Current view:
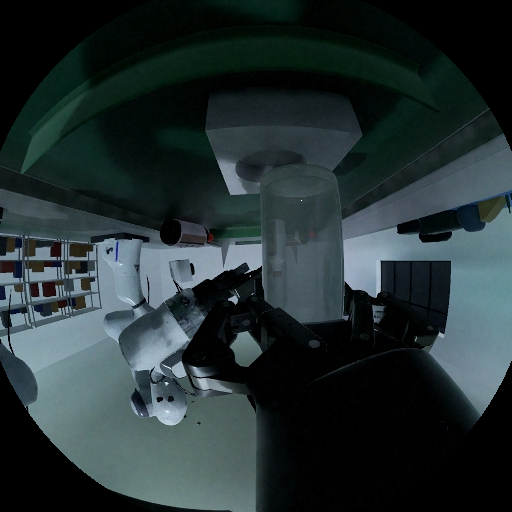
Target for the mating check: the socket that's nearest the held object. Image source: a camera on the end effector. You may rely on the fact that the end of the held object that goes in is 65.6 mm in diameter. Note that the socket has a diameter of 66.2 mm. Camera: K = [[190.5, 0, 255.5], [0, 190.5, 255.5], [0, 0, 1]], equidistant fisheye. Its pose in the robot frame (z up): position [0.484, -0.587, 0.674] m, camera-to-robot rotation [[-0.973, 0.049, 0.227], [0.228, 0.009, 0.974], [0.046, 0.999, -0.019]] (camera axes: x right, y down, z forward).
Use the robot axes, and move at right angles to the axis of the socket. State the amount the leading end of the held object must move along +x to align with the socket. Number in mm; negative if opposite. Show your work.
Move right ≈ -21.8 mm, along [-1.00, 0.05, 0.00]
Move to the far side ≈ 4.1 mm, along [0.05, 1.00, 0.00]
x: -21.8 × -1.0 + 4.1 × 0.05 = 22.0 mm
Final answer: 22.0
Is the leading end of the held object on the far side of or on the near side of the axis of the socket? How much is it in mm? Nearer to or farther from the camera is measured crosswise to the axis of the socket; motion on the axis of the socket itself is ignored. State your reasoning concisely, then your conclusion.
Leading end at x=297, y=179, socket at x=271, y=169
Gap along the axis ≈ 14.6 mm
Pushed straight in, it lands at x=295, y=165
Its miss has a component of 2.0 px to the near side
Scale that way ≈ 0.5 px/mm
Offset = 2.0 / 0.5 = 4.0 mm
Final answer: Near side, 4.0 mm
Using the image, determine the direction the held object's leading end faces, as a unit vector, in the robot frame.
[-0.02, 0.01, -1.00]
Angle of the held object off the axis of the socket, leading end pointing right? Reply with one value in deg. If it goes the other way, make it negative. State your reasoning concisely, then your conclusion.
Leading end at x=297, y=179
50 mm back along its center line: x=301, y=237
If it were straight, that would be at x=302, y=237
The difference has a component of 1.2 px left
At about 1.22 px/mm, that's 1.2 / 1.22 = 1.0 mm
Its back end leans asin(1.0 / 50) = 1° that way, so its leading end points right
Final answer: 1
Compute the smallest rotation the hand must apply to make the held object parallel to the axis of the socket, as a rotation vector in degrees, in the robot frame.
[0, -1, 0]
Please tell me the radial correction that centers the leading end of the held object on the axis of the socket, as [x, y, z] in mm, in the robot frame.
[22.0, 3.1, 0.0]
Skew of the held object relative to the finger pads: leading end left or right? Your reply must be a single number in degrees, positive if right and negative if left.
-1
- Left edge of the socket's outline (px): x=235, y=173
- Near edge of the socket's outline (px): x=267, y=149
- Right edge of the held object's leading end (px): x=334, y=179
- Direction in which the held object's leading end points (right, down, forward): [-0.03, -1.00, 0.02]
